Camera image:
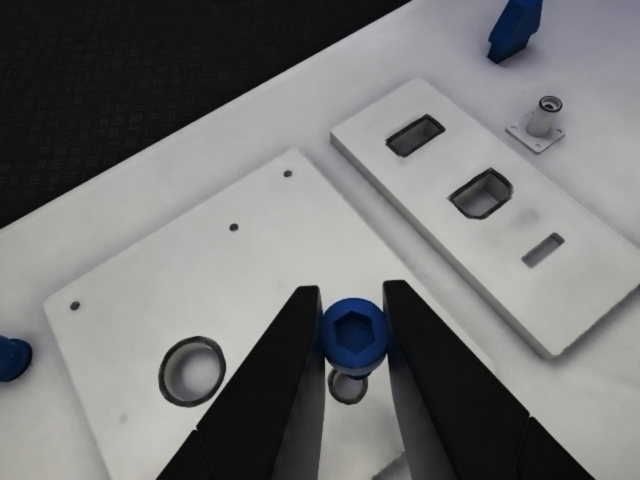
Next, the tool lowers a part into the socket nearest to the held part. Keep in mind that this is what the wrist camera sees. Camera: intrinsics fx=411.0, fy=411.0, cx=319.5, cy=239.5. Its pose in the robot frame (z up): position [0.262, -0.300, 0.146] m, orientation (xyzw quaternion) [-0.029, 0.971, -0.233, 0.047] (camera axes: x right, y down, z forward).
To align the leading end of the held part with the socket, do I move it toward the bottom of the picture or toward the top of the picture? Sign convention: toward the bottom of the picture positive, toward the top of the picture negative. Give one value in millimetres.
0.2
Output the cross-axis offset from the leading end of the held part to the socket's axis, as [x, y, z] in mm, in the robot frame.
[2.7, 0.4, 0.0]
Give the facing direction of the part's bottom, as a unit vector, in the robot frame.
[-0.02, 0.00, -1.00]
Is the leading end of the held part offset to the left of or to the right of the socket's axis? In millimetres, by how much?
Right, 2.8 mm
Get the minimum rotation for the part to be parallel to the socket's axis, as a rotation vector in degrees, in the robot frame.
[0, -1, 0]
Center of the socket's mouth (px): [347, 382]
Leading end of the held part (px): [357, 362]
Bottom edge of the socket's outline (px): [348, 398]
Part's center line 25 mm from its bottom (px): [354, 335]
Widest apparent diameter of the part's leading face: 36 px
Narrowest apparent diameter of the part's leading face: 34 px
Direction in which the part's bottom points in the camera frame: [0.10, 0.46, 0.88]
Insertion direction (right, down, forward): [0.08, 0.45, 0.89]
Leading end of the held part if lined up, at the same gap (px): [345, 363]
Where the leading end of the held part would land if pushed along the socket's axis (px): [356, 381]
